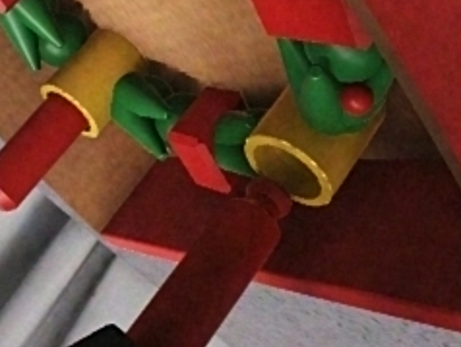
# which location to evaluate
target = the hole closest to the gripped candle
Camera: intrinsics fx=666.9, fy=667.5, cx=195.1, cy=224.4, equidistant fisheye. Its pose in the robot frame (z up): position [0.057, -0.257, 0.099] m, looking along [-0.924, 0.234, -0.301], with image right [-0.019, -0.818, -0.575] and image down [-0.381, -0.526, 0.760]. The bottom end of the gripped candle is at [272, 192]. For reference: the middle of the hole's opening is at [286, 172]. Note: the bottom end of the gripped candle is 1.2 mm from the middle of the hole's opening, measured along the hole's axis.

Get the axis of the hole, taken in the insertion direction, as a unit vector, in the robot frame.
[0.00, 0.00, -1.00]
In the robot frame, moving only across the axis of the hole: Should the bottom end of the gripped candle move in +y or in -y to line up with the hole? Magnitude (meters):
0.0020 m -y
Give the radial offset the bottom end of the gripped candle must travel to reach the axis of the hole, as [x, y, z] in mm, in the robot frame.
[11.5, -2.0, 0.0]
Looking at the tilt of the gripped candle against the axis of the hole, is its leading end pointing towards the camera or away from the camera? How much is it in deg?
8° away
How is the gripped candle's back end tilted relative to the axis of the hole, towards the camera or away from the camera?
Towards
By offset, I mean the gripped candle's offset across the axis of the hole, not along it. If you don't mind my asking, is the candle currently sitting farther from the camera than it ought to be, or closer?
farther
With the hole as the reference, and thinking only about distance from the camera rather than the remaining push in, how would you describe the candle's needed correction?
Closer to the camera
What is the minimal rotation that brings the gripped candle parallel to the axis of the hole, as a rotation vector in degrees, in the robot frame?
[-2, -8, 0]
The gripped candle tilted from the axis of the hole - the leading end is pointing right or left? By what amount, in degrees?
0°
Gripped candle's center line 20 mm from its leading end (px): [229, 252]
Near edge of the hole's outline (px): [297, 157]
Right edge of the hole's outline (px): [319, 196]
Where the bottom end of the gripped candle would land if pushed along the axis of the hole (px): [275, 189]
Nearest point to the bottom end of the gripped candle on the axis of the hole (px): [284, 176]
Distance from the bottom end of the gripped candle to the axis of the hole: 0.0117 m
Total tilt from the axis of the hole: 8°
